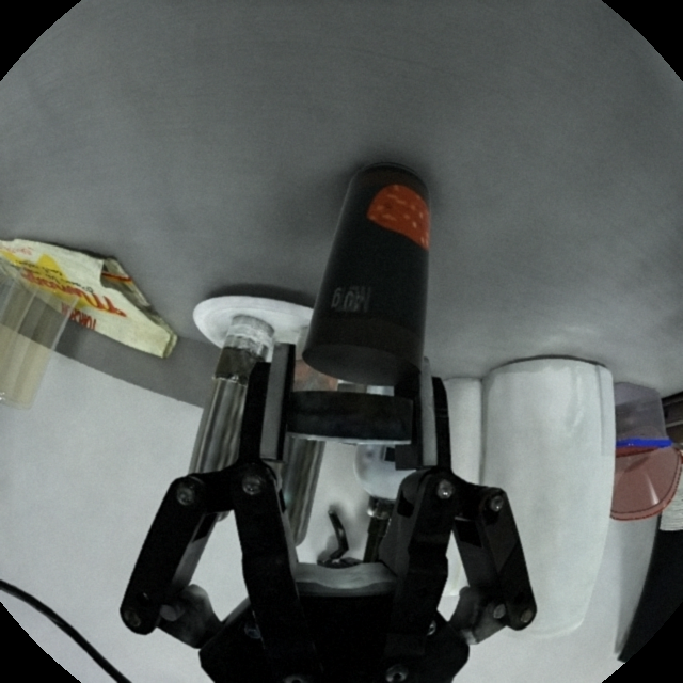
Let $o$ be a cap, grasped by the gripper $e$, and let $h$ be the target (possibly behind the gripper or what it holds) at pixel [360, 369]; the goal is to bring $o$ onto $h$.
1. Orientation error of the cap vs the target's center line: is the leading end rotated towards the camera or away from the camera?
towards
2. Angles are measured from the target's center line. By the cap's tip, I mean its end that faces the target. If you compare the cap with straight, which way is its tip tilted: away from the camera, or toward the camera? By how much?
Toward the camera, 5.1 degrees
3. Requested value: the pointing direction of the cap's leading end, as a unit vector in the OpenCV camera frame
[0.07, -0.95, 0.30]
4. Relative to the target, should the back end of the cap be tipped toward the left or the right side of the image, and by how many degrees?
Toward the left side, 6.9 degrees
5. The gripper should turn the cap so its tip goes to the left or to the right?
So the tip goes to the right.
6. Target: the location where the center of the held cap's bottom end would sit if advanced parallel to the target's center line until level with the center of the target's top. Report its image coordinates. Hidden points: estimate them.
(355, 368)
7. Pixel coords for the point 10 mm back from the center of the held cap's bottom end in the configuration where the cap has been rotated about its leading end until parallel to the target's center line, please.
(343, 430)
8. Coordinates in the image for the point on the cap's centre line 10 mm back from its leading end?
(347, 430)
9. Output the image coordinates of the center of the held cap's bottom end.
(349, 399)
